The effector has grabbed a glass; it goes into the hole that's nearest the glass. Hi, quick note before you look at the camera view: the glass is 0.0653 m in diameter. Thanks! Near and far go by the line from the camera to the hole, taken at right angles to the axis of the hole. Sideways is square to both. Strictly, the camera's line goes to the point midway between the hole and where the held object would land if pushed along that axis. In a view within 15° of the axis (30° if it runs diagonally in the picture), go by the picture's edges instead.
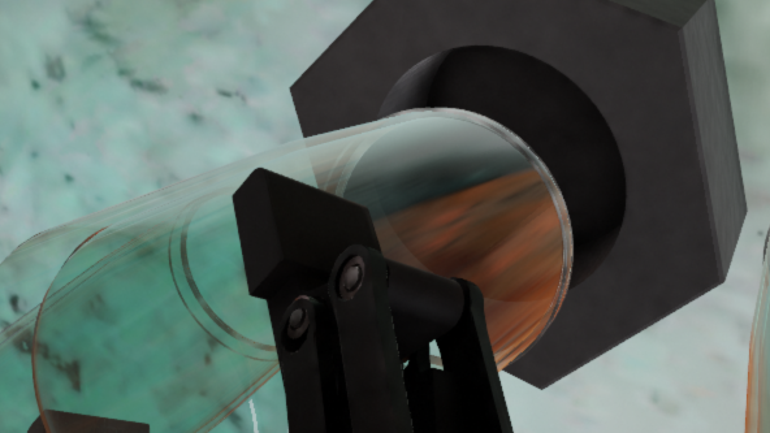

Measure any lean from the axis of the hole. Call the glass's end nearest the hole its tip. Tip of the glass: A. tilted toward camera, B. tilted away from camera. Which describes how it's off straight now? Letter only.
B

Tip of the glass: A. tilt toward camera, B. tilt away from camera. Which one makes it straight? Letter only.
A

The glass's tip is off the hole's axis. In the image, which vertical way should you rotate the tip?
Up

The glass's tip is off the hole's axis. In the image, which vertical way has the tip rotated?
Down

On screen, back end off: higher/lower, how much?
Higher, 8°

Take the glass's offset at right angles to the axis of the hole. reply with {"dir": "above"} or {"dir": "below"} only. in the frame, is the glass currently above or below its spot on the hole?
{"dir": "below"}

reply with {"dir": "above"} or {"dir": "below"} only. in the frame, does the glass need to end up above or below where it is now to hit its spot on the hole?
{"dir": "above"}

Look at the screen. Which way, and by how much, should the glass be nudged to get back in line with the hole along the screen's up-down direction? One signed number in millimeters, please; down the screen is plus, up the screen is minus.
-2.8 mm

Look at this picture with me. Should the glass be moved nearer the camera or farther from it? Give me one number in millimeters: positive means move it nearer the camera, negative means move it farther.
+15.0 mm

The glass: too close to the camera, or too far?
Too far

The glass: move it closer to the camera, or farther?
Closer
